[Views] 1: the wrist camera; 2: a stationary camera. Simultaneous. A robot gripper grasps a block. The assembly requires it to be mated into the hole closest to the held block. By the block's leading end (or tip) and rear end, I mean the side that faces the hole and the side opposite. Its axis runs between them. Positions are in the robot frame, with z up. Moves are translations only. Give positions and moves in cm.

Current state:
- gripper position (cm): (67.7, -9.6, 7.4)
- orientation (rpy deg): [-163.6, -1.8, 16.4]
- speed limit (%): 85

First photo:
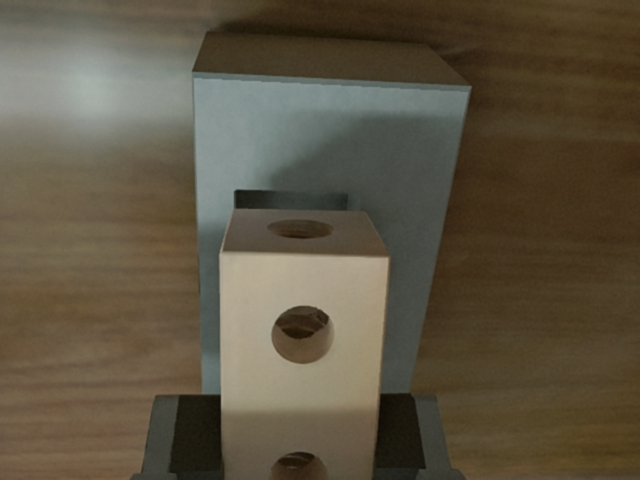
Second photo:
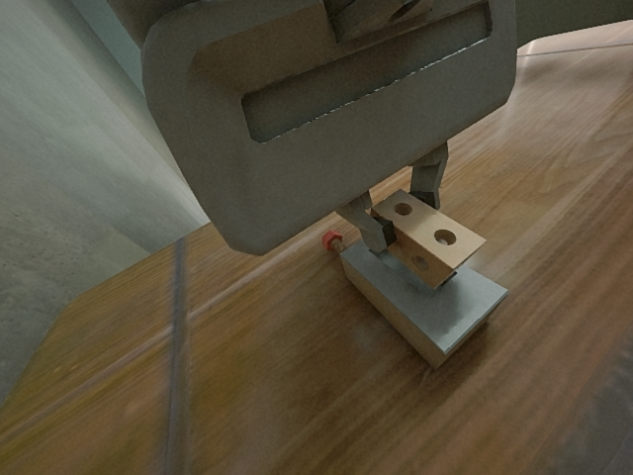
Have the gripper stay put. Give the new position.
(67.7, -9.6, 7.4)
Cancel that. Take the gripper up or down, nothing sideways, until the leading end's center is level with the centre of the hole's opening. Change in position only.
(0.0, 0.0, -1.8)
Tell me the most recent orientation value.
[-163.6, -1.8, 16.4]
